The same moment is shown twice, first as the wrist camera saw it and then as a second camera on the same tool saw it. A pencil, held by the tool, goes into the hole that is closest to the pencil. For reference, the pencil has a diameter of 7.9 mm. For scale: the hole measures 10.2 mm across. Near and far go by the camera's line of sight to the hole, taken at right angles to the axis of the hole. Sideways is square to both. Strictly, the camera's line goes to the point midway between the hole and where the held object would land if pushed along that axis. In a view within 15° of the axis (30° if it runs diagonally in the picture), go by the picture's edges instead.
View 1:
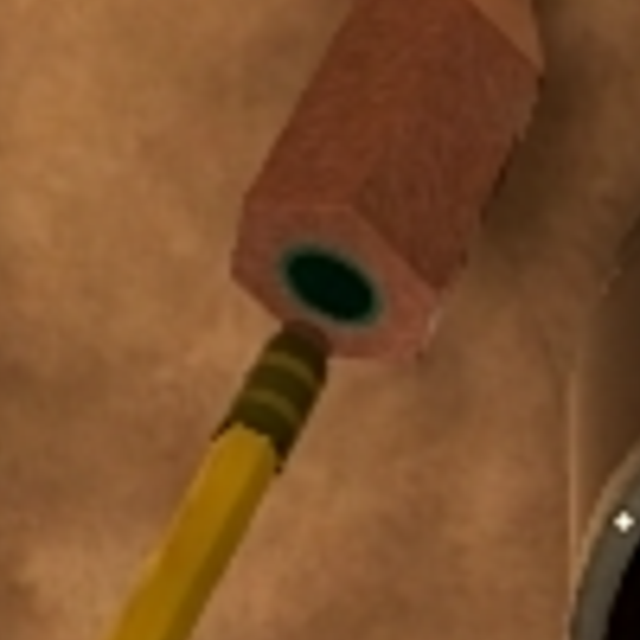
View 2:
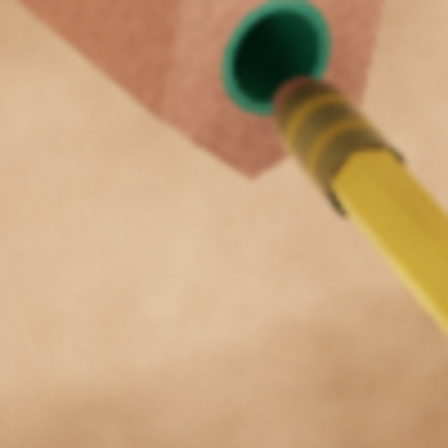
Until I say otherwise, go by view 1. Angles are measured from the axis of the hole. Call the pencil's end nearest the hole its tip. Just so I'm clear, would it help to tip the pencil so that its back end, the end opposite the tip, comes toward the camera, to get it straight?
No
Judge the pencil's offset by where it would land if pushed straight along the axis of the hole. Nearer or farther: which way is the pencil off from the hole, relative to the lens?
Nearer
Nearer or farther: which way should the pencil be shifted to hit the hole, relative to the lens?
Farther
